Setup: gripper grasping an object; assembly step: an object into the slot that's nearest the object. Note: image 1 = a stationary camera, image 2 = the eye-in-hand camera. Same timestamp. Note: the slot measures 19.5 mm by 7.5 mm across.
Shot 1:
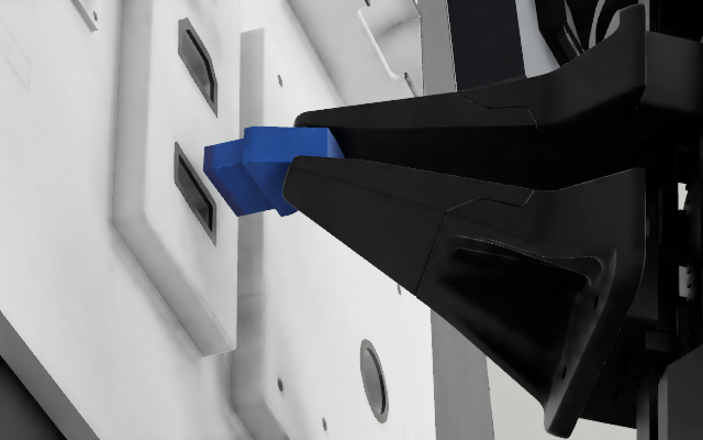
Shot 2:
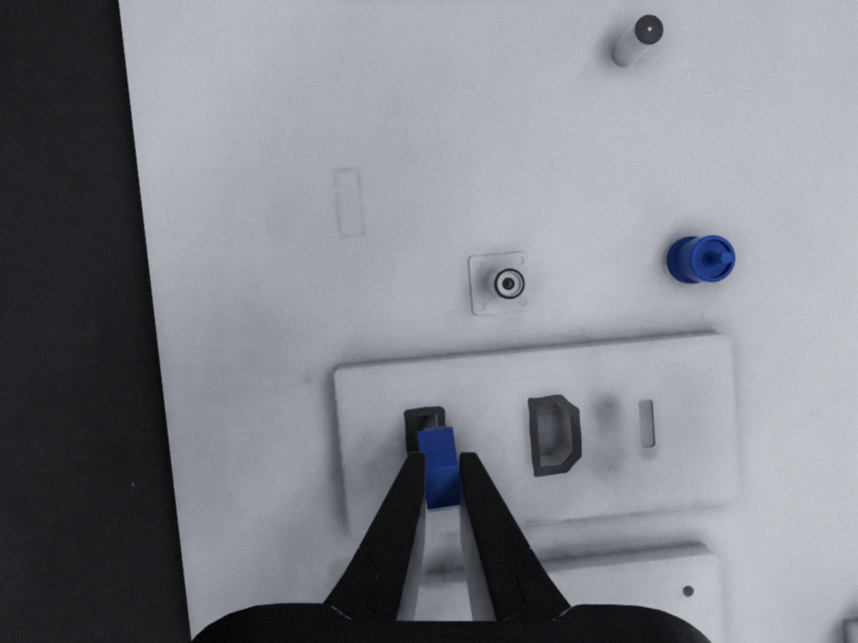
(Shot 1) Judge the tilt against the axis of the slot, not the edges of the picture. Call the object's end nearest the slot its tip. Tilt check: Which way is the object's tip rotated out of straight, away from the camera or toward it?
The tip is rotated 3° away from the camera.
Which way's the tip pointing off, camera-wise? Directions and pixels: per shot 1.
Away from the camera.
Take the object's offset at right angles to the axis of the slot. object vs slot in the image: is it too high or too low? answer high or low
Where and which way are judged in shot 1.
high
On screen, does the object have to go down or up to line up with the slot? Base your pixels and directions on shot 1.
Down
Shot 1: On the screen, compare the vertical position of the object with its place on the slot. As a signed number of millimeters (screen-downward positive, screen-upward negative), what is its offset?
-1.1 mm
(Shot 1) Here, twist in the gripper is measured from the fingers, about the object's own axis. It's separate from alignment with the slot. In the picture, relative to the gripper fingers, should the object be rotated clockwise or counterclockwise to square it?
It should be rotated clockwise.
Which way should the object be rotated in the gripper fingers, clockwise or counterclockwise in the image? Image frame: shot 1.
Clockwise
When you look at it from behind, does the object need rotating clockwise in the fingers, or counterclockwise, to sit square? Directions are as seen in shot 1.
clockwise
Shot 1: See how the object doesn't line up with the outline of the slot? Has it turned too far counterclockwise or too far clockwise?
counterclockwise
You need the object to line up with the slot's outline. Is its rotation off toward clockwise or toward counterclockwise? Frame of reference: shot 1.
It's off toward counterclockwise.
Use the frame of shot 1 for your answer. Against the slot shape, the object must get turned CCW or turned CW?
CW
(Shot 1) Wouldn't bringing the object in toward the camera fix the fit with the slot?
Yes
